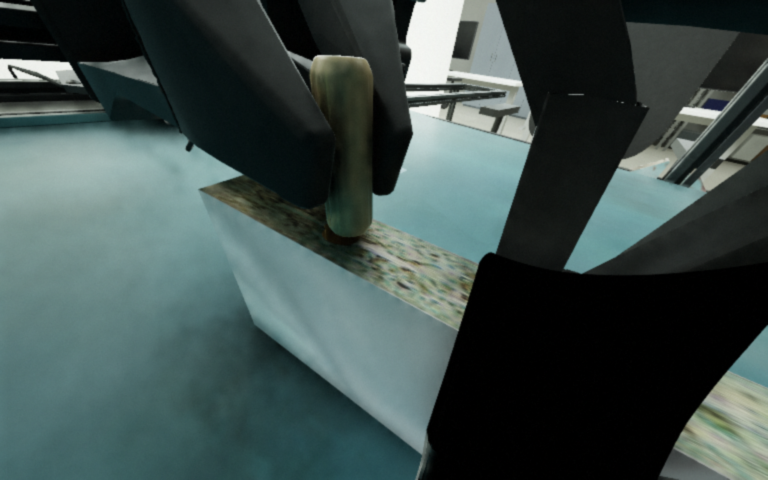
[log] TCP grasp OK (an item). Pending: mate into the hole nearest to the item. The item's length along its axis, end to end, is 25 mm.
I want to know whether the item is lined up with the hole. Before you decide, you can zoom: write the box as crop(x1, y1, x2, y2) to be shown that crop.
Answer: crop(170, 0, 530, 360)
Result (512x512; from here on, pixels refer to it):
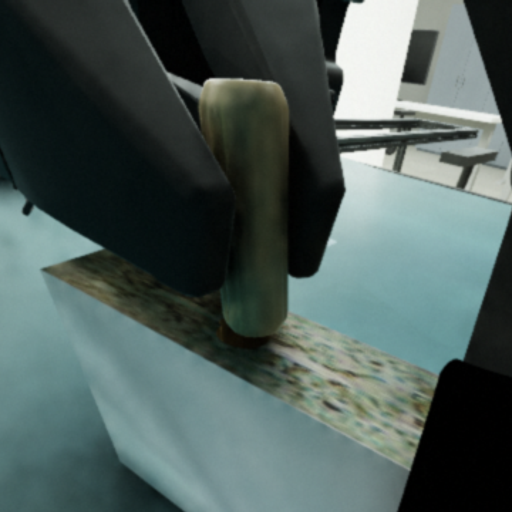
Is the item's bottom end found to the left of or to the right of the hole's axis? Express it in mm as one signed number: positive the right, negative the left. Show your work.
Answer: Lower end at (256, 325), hole at (245, 329)
Gap along the axis ≈ 2.7 mm
Pushed straight in, it lands at (256, 342)
Its miss has a component of 11.4 px to the right
Scale that way ≈ 7.52 px/mm
Offset = 11.4 / 7.52 = 1.5 mm
Answer: 1.5
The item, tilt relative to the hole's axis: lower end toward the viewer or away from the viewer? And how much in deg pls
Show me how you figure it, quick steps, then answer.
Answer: If it were straight, the item would be seen about 54° from end-on
It's seen about 59° from end-on
Its top leans 59 - 54 = 5° away from the viewer, so its lower end points toward the viewer
Answer: toward, 5°
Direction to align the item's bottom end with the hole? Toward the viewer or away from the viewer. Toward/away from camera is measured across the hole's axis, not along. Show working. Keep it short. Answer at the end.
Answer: Lower end at (256, 325), hole at (245, 329)
Gap along the axis ≈ 2.7 mm
Pushed straight in, it lands at (256, 342)
Its miss has a component of 12.4 px toward the viewer
Scale that way ≈ 4.55 px/mm
Offset = 12.4 / 4.55 = 2.7 mm
Answer: away
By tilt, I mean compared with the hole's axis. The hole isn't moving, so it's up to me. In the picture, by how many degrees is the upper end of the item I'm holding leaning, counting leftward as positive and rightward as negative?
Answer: 3°
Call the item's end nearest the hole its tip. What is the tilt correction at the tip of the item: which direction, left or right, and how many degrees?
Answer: Left, 3°
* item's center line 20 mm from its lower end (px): (246, 143)
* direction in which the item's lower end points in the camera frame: [-0.03, 0.83, 0.56]
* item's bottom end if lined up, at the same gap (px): (245, 313)
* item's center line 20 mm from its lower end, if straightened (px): (260, 146)
